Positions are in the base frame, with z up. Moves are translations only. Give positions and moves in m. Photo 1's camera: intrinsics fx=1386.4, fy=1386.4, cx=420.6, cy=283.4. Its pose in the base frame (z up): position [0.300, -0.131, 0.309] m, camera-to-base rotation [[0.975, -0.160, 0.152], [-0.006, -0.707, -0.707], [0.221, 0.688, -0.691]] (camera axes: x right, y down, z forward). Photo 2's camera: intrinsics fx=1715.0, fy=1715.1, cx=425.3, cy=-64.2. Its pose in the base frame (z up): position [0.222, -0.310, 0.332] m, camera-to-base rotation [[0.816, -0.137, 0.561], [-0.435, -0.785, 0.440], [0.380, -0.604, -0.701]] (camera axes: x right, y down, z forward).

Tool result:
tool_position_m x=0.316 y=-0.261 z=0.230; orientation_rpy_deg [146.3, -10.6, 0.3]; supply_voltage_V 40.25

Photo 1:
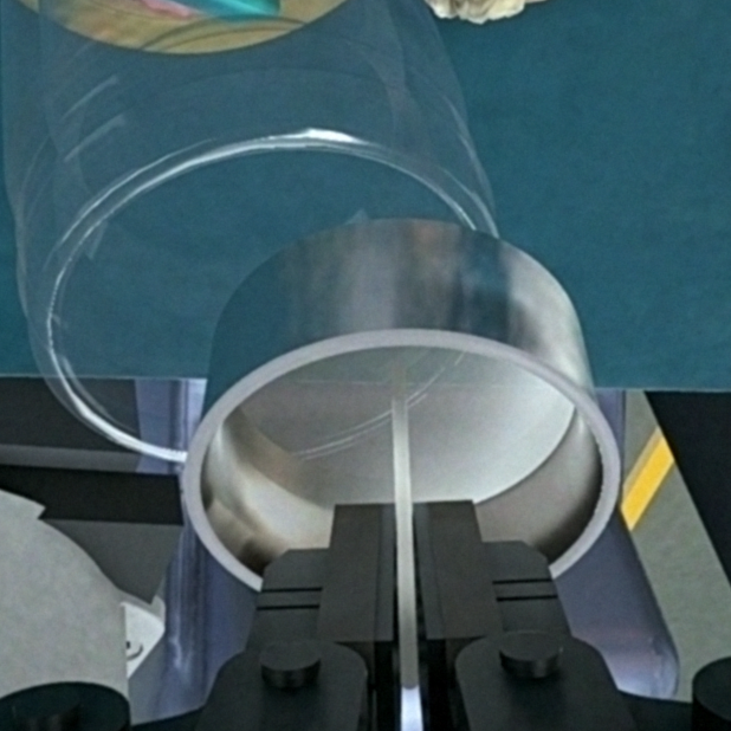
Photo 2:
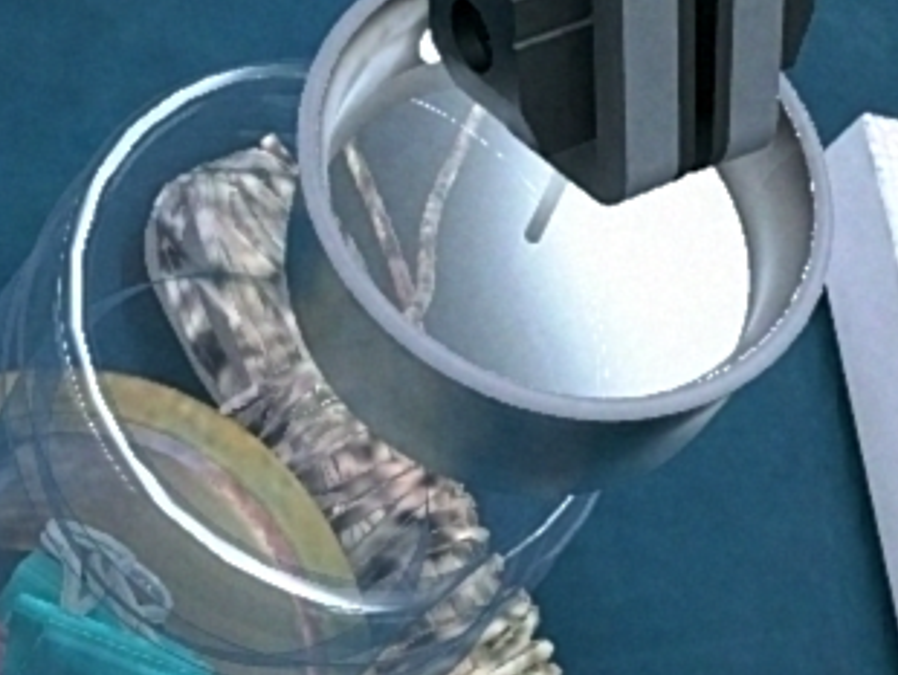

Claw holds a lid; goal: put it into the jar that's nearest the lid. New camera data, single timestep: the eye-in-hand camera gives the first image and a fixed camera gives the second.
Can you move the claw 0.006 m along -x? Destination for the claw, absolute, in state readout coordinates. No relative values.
x=0.310 y=-0.261 z=0.230
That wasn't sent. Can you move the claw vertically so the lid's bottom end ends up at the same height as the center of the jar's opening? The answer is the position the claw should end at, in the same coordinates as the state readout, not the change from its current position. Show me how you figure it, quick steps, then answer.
Now at x=0.316 y=-0.261 z=0.230
Move by x=0.000 y=0.000 z=-0.008
x: 0.316 + 0.000 = 0.316
y: -0.261 + 0.000 = -0.261
z: 0.230 - 0.008 = 0.222
So: x=0.316 y=-0.261 z=0.222
